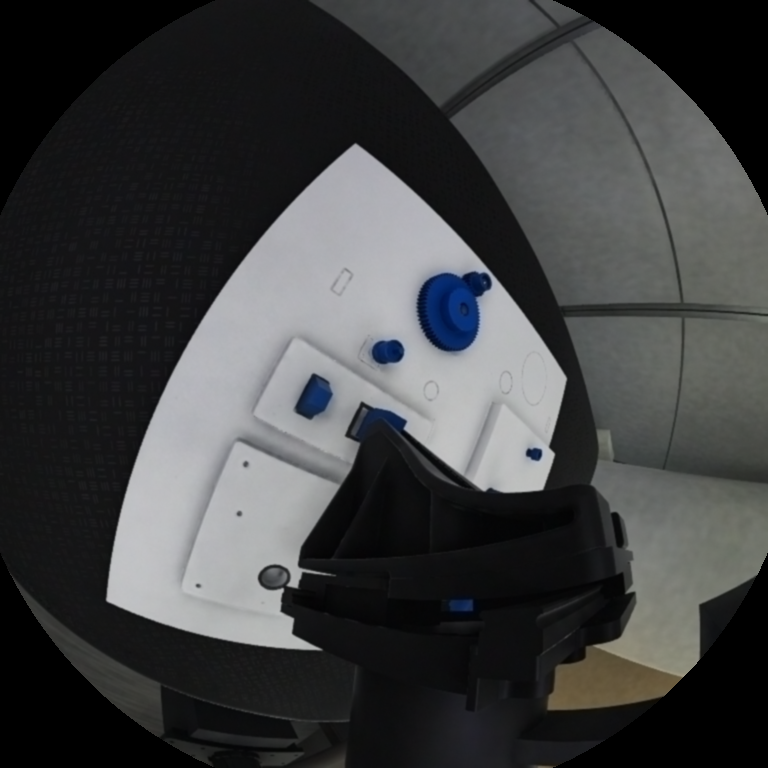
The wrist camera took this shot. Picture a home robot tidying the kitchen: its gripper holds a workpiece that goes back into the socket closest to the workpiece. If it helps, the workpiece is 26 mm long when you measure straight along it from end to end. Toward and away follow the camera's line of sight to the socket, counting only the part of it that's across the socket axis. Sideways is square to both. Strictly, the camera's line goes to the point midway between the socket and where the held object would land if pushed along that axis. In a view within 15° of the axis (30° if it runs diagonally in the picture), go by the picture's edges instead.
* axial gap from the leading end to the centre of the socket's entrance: 9.4 mm
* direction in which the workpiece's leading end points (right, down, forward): [-0.50, -0.03, 0.87]
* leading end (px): (366, 426)
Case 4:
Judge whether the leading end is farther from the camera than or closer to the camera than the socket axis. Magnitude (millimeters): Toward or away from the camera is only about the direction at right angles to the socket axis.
2.2 mm closer
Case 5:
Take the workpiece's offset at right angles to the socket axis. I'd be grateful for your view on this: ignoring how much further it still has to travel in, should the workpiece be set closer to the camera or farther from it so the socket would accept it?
farther
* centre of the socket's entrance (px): (362, 423)
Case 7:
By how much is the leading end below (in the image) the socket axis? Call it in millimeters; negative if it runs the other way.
0.8
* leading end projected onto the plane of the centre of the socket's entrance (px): (359, 423)
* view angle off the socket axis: 29 degrees
